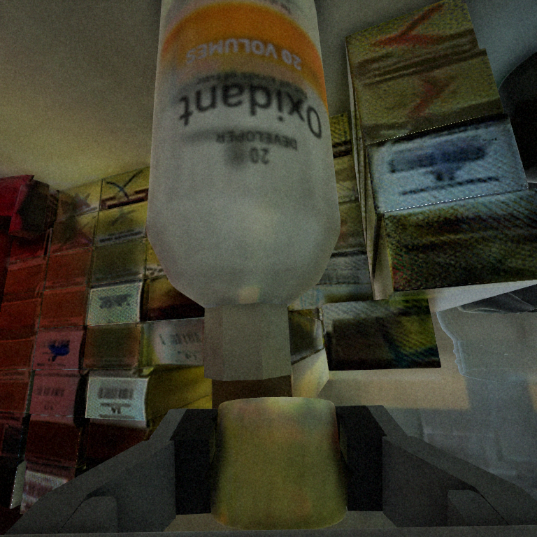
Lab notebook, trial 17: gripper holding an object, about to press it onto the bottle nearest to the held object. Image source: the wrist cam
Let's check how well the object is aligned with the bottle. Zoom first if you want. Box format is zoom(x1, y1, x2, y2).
zoom(130, 277, 390, 537)
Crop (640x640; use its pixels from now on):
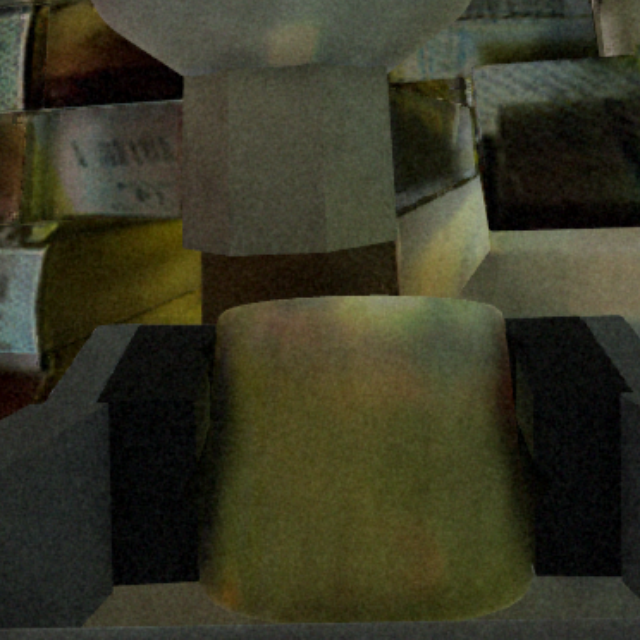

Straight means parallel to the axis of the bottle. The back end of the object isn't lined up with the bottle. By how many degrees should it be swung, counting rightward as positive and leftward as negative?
+2°

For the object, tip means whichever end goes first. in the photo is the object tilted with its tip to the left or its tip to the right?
right

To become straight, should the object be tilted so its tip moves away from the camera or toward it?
It should be tilted so its tip moves toward the camera.

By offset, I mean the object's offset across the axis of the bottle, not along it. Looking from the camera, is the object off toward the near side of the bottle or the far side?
Near side

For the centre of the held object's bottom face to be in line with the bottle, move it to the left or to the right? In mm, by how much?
7.7 mm left

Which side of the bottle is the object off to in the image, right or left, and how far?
Right, 7.7 mm
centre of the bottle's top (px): (295, 238)
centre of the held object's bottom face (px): (359, 311)
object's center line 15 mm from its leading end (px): (363, 464)
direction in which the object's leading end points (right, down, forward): [-0.01, -0.85, 0.52]
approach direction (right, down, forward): [-0.05, -0.97, 0.23]
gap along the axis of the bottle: 8.1 mm
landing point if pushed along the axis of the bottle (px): (356, 240)
